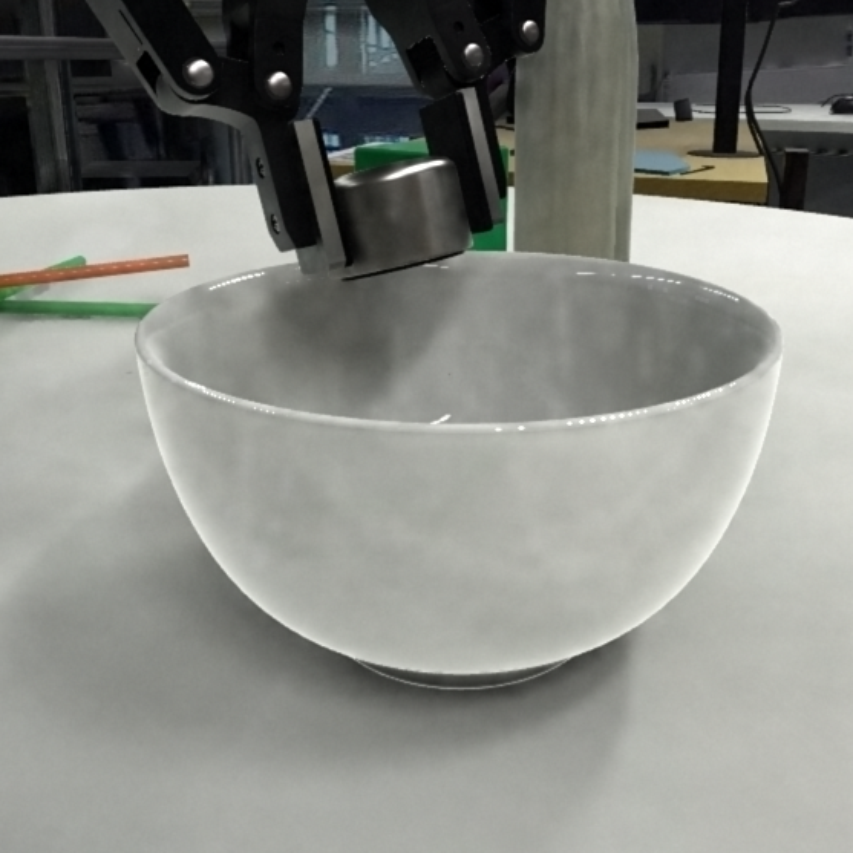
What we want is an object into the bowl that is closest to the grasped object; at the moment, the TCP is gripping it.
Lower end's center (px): (402, 266)
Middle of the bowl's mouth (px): (460, 312)
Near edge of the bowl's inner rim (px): (473, 426)
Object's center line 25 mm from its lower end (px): (381, 174)
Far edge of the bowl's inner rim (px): (452, 251)
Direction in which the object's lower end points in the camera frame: [0.22, 0.97, 0.10]
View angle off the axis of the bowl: 75°
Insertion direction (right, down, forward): [-0.01, 0.97, 0.26]
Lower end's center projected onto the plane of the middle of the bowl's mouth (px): (403, 292)
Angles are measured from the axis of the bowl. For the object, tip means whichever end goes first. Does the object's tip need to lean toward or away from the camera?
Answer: It needs to lean away from the camera.
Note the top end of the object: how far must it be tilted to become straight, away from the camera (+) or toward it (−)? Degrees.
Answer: -10°
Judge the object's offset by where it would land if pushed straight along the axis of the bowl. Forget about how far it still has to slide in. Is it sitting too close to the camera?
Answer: No
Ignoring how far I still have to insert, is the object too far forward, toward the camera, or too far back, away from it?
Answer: It's too far back.
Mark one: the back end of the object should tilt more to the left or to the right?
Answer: right
